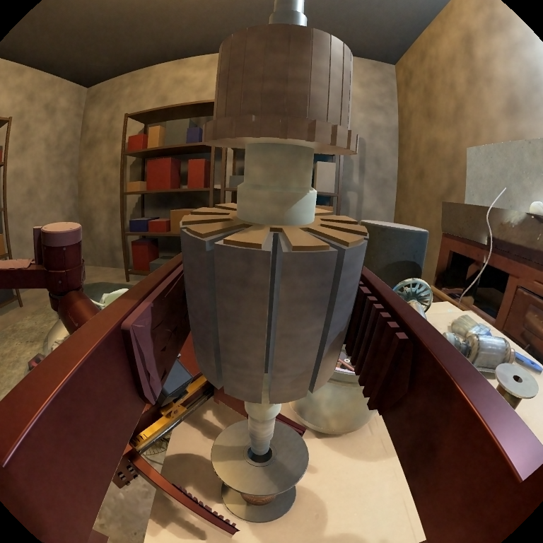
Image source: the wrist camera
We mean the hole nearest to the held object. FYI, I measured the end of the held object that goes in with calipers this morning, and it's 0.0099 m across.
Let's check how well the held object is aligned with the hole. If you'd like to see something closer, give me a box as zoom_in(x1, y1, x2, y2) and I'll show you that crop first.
zoom_in(190, 400, 290, 500)
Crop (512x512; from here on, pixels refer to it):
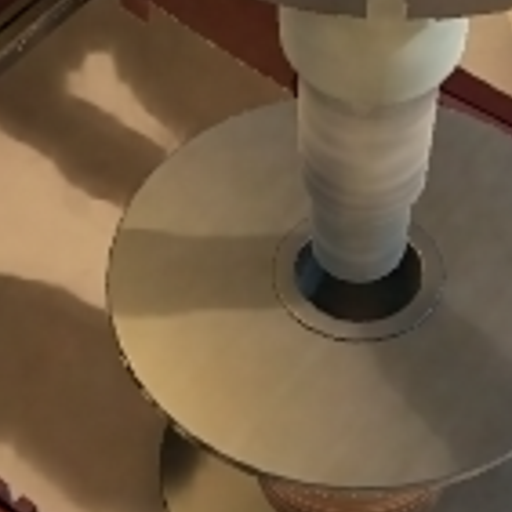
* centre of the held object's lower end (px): (358, 245)
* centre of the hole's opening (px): (358, 270)
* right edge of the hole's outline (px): (421, 272)
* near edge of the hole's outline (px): (357, 321)
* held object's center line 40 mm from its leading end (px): (370, 59)
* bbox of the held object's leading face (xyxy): [311, 207, 404, 285]
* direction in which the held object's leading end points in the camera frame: [-0.06, 0.91, 0.42]
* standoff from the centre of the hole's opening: 5.6 mm
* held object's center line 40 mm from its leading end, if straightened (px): (365, 11)
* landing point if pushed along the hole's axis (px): (357, 270)
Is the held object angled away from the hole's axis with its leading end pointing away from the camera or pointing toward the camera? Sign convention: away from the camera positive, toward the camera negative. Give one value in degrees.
8
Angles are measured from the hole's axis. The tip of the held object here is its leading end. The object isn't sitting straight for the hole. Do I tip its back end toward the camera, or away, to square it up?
Away
